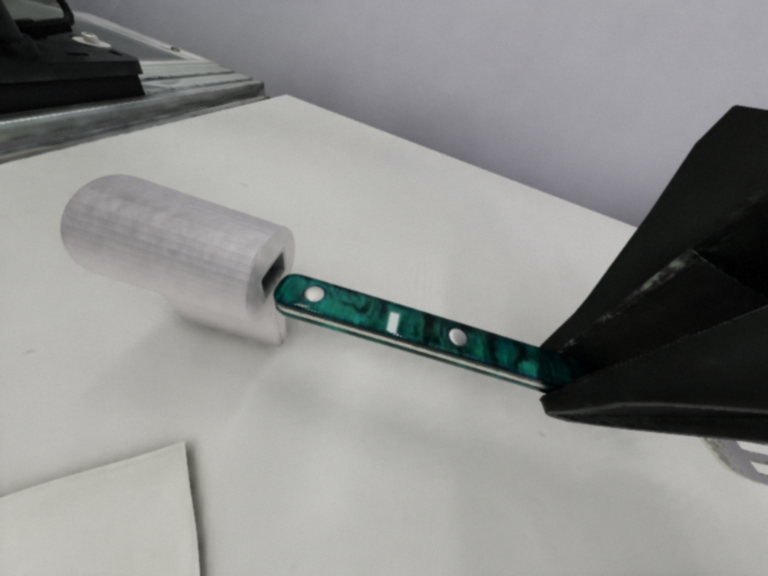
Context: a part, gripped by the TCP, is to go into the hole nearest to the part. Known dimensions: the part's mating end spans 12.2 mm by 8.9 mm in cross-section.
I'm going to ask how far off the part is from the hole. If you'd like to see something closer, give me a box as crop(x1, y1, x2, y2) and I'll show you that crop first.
crop(200, 200, 420, 420)
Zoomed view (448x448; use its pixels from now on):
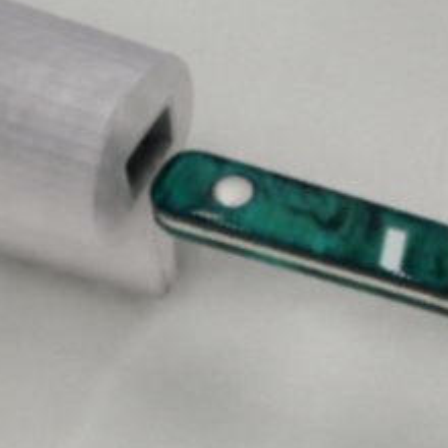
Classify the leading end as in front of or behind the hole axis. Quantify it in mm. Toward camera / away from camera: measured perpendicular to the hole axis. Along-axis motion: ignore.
Behind, 1.7 mm
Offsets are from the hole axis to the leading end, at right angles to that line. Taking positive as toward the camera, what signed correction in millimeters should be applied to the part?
+1.7 mm
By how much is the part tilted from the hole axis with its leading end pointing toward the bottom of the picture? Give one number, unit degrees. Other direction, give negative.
+1
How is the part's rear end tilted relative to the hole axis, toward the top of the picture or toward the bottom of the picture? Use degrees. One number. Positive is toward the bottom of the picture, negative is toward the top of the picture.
-1
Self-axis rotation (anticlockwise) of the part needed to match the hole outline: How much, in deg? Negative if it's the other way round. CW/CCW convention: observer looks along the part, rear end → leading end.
-1
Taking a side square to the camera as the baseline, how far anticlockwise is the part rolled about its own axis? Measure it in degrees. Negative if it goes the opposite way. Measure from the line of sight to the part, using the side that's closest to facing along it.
-31
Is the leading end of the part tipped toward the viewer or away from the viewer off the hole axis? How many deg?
Away, 2°
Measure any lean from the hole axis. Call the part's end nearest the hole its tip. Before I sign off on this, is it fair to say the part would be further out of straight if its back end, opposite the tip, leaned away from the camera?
No
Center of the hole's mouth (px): (151, 152)
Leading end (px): (159, 185)
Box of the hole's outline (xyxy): [124, 102, 172, 203]
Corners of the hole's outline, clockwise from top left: (168, 102), (172, 143), (133, 203), (124, 163)
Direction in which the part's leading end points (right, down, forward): [-0.95, -0.29, -0.04]
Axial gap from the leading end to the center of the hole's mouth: 2.3 mm
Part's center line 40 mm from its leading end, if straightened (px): (402, 261)
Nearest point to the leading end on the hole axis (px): (165, 157)
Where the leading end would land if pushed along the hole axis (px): (145, 180)
